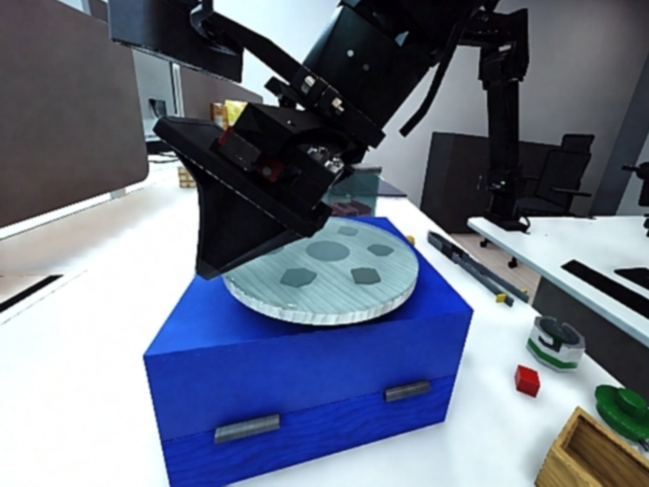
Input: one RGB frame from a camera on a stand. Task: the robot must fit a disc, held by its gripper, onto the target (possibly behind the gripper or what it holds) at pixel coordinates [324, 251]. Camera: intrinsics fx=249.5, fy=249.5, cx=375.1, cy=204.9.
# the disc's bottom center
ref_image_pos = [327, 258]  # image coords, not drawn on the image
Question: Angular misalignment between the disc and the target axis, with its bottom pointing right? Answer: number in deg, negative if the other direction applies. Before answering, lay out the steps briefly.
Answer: Bottom at [327, 258]
10 mm back along its center line: [328, 245]
If it were straight, that would be at [327, 245]
The difference has a component of 0.7 px right
At about 1.49 px/mm, that's 0.7 / 1.49 = 0.5 mm
Its rear end leans asin(0.5 / 10) = 3° that way, so its bottom points left
So: -3
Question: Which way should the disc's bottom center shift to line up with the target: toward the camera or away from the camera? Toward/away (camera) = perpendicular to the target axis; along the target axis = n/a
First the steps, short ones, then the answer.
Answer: Bottom at [327, 258], target at [324, 251]
Gap along the axis ≈ 12.4 mm
Pushed straight on, it lands at [326, 274]
Its miss has a component of 22.1 px toward the camera
Scale that way ≈ 0.67 px/mm
Offset = 22.1 / 0.67 = 33.0 mm
So: away
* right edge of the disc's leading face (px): [412, 263]
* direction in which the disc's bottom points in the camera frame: [-0.15, 0.95, 0.27]
